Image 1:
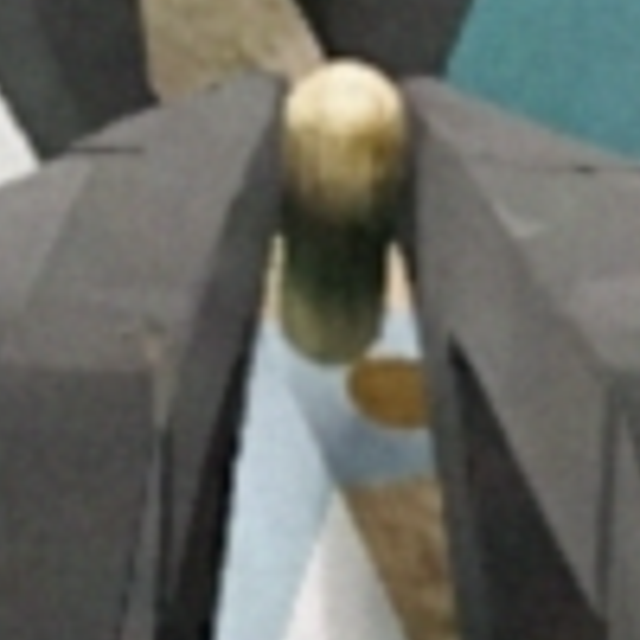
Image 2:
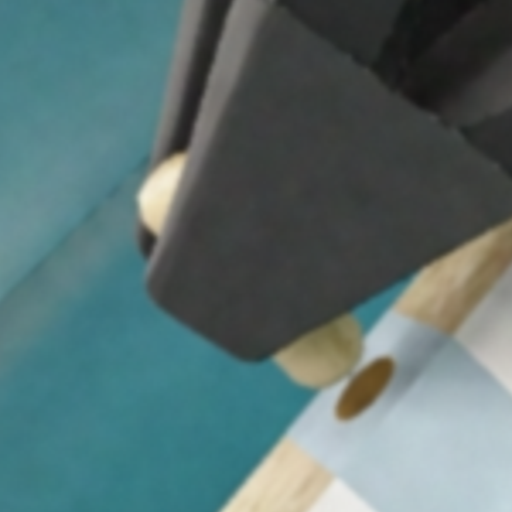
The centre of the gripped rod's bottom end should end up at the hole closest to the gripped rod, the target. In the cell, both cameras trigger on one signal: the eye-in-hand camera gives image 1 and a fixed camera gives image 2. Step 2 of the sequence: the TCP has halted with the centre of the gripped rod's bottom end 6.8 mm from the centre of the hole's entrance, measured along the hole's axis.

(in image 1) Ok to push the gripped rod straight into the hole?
No. Tilt the gripped rod's back end 7 deg right and 10 deg away from the camera, pivoting on its leading end. Shift the gripped rod 5.9 mm right and 3.2 mm away from the camera. Then slide it straight in.
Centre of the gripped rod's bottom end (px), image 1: [330, 334]
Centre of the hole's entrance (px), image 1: [396, 392]
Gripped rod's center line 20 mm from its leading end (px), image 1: [342, 149]
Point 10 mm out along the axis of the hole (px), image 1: [425, 297]
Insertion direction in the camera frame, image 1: [-0.19, 0.74, 0.65]
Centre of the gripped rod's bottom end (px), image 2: [335, 361]
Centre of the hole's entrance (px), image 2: [364, 388]
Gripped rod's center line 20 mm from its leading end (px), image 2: [202, 216]
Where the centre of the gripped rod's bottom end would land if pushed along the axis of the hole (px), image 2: [387, 406]
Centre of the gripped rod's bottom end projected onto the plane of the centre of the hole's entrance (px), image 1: [312, 398]
